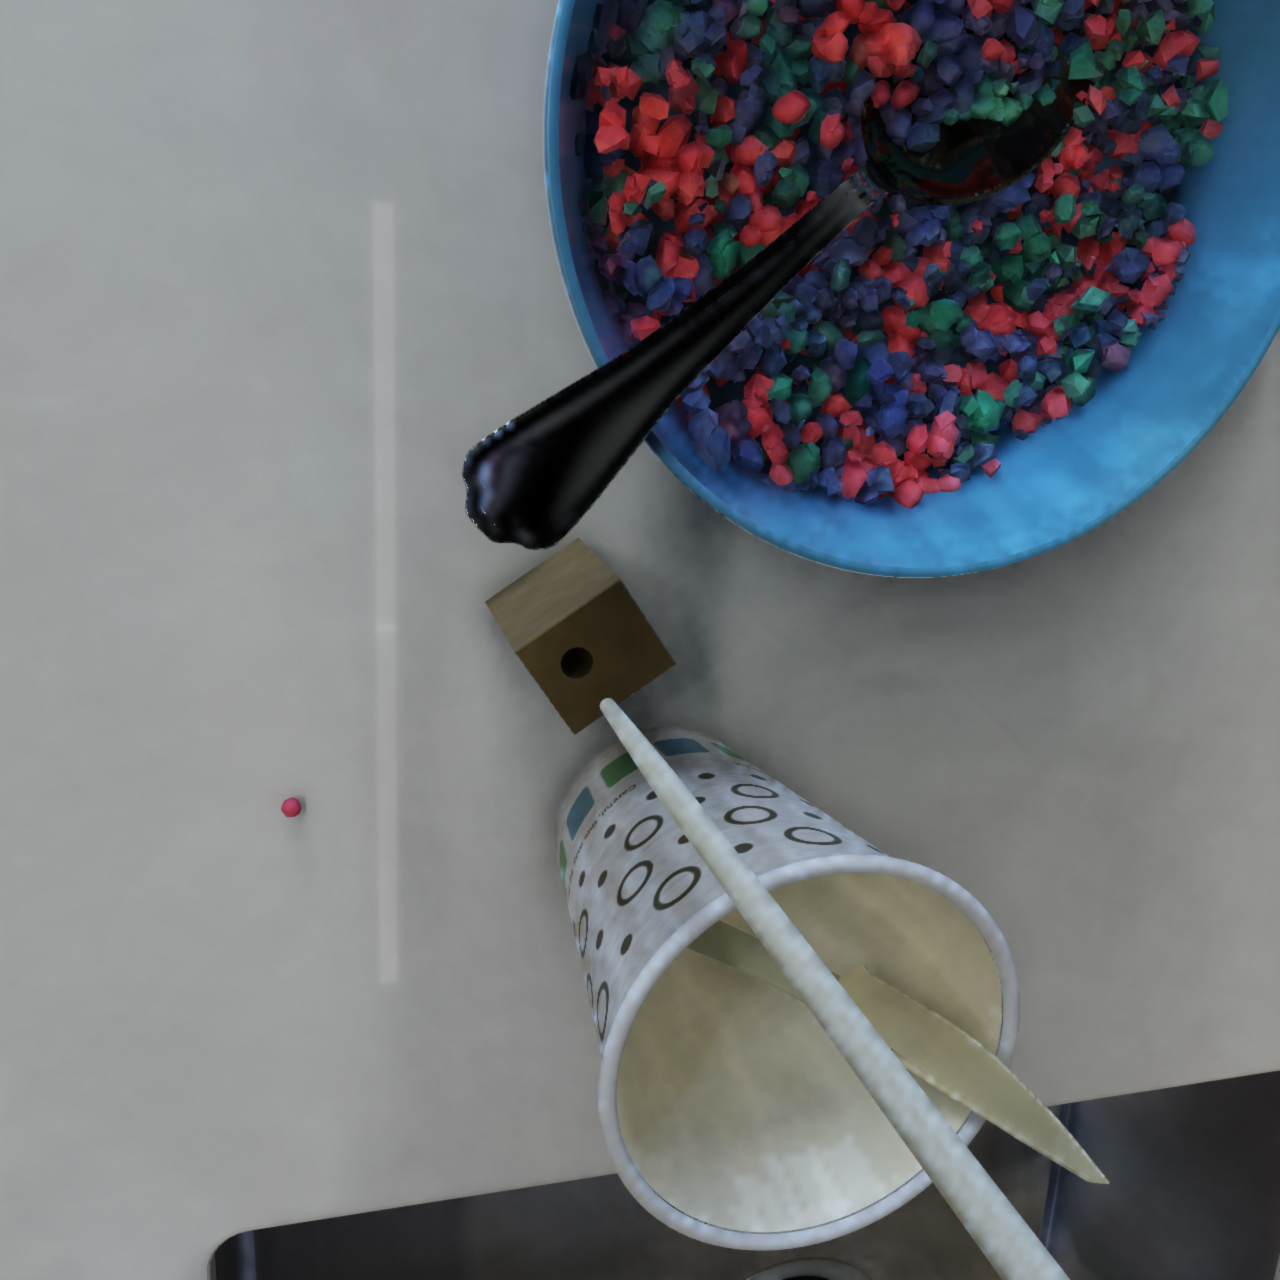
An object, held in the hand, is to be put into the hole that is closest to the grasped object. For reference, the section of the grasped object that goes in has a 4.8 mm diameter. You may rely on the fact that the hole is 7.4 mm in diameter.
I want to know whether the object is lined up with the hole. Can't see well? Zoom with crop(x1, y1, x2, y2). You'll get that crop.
crop(520, 610, 670, 760)
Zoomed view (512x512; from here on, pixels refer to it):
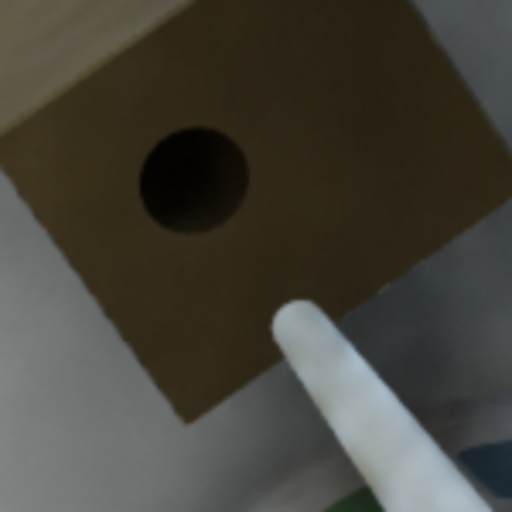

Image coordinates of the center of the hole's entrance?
(194, 181)

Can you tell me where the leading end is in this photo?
(296, 323)

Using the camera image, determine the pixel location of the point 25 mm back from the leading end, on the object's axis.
(409, 474)

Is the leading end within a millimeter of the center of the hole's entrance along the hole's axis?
no

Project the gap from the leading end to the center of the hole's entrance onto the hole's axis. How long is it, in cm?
2.45 cm

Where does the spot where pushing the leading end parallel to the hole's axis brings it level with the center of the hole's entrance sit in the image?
(206, 198)

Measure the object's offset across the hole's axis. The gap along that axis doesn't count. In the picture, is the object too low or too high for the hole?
It's too low in the picture.

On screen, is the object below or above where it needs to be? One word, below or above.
below

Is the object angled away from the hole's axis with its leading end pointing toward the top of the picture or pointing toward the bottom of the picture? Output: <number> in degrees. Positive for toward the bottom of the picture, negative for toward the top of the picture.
0

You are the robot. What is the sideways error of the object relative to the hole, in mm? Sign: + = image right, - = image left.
+0.8 mm

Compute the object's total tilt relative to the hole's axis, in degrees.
0°
